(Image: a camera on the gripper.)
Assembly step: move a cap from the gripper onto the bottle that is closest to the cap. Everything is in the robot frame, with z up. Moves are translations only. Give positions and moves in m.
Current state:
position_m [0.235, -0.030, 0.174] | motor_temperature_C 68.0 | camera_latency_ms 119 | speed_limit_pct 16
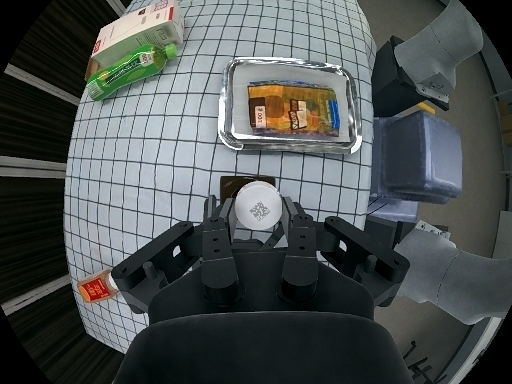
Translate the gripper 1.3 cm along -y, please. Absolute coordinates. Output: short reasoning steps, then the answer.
Now at [0.235, -0.030, 0.174]
Move by [0.000, -0.013, 0.000]
x: 0.235 + 0.000 = 0.235
y: -0.030 - 0.013 = -0.043
z: 0.174 + 0.000 = 0.174
Answer: [0.235, -0.043, 0.174]
